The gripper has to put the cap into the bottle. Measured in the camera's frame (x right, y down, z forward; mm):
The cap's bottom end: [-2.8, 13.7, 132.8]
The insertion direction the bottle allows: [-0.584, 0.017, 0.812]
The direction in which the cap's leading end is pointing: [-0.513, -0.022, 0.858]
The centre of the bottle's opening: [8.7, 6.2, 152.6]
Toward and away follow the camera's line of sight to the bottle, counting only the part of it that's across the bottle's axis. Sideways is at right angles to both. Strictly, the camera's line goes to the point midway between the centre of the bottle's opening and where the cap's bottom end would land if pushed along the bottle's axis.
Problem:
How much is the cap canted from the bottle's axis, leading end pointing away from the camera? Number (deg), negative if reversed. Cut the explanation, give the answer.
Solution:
5
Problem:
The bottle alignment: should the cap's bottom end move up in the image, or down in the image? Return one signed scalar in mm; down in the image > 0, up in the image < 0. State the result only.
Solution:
-9.6
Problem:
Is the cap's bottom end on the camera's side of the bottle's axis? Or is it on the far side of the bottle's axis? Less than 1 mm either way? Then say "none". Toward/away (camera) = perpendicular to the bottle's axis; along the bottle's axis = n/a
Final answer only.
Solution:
Camera's side
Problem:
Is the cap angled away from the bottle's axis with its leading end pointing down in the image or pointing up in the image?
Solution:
Up
